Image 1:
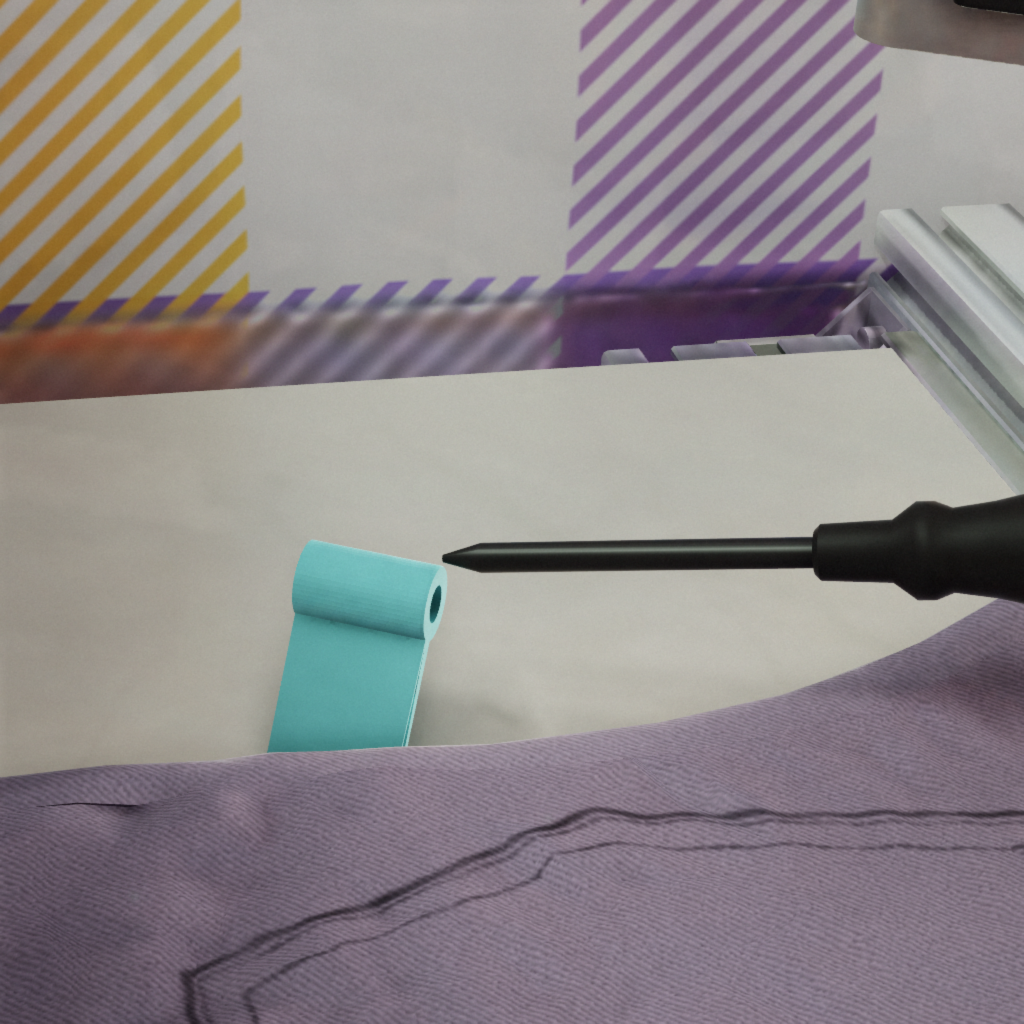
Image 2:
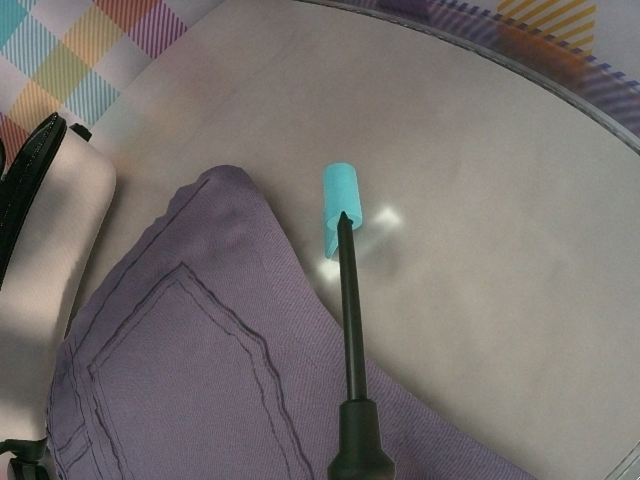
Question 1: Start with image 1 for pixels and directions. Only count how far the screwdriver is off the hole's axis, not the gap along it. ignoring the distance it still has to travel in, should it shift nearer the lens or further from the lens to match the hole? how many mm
further from the lens, 2 mm
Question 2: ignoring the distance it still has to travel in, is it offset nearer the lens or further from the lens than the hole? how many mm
nearer the lens, 2 mm
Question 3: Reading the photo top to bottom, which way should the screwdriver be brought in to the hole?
Toward the bottom
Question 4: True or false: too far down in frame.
False
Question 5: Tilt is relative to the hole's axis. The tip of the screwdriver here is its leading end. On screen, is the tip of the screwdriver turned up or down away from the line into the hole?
down
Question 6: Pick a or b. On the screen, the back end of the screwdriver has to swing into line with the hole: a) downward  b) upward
a
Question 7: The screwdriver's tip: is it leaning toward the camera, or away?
away
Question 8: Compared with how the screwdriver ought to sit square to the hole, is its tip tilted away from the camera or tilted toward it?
Away from the camera
